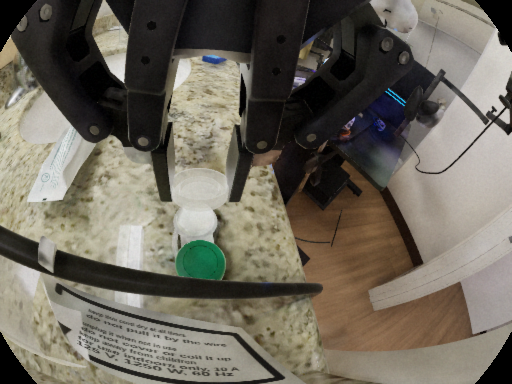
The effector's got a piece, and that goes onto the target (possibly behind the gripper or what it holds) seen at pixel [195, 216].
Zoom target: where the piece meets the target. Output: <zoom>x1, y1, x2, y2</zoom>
<zoom>130, 150, 260, 280</zoom>
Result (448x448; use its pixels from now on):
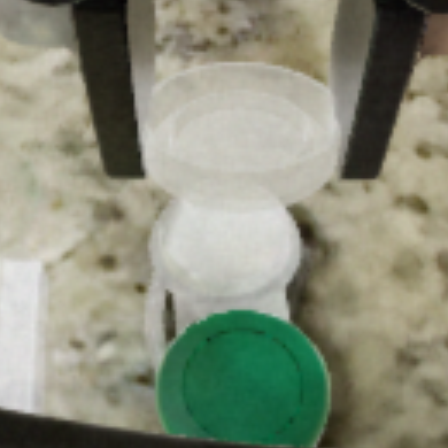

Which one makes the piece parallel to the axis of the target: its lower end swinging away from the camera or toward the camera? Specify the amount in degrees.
19.8° away

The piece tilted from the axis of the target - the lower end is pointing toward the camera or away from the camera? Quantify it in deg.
19.8° toward

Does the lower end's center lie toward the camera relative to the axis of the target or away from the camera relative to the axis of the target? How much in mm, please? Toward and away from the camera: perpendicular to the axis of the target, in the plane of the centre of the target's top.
5.0 mm toward
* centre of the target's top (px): [225, 228]
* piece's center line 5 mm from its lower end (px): [241, 122]
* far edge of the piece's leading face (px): [241, 98]
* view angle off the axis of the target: 29.2°
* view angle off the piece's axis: 55.4°
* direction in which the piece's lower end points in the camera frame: [-0.18, 0.83, 0.53]
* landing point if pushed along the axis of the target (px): [237, 250]
